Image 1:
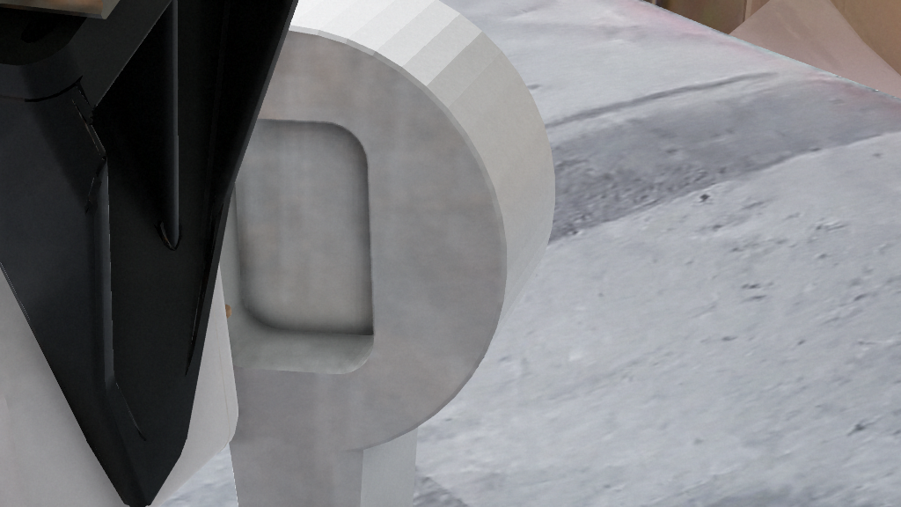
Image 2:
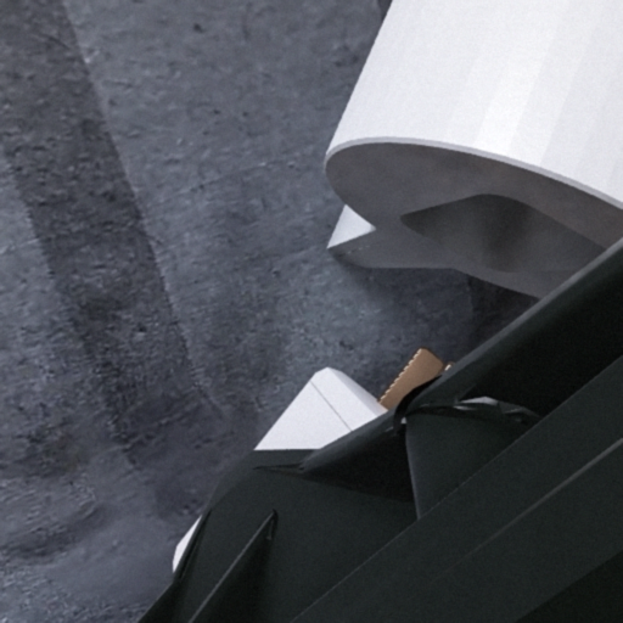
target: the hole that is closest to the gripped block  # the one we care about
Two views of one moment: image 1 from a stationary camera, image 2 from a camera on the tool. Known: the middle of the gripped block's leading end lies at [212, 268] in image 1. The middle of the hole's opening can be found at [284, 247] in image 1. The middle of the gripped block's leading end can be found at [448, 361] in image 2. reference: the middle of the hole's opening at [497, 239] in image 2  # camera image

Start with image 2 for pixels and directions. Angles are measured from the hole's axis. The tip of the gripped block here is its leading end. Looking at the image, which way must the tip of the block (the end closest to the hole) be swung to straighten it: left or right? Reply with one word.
left
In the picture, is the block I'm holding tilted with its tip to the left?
No
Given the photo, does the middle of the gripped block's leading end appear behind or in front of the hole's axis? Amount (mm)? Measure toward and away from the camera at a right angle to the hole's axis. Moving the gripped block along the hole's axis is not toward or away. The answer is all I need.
5.7 mm in front
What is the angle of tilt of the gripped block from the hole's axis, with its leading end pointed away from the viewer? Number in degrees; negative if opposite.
-1
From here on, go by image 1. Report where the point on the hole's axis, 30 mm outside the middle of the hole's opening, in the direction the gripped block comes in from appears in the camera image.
[222, 310]
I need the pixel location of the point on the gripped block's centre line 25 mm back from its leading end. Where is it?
[117, 345]
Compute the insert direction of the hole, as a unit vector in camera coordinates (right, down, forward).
[0.24, -0.31, 0.92]
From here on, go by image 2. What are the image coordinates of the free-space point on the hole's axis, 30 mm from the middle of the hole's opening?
[439, 384]
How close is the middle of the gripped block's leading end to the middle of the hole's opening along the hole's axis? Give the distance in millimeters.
26.0 mm
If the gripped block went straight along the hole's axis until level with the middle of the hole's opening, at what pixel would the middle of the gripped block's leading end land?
[500, 230]
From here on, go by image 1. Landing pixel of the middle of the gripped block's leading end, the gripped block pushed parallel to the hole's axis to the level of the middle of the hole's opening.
[266, 216]
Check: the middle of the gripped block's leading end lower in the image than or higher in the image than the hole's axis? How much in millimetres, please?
5.0 mm higher
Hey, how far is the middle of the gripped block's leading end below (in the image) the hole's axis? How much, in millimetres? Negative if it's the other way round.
-5.0
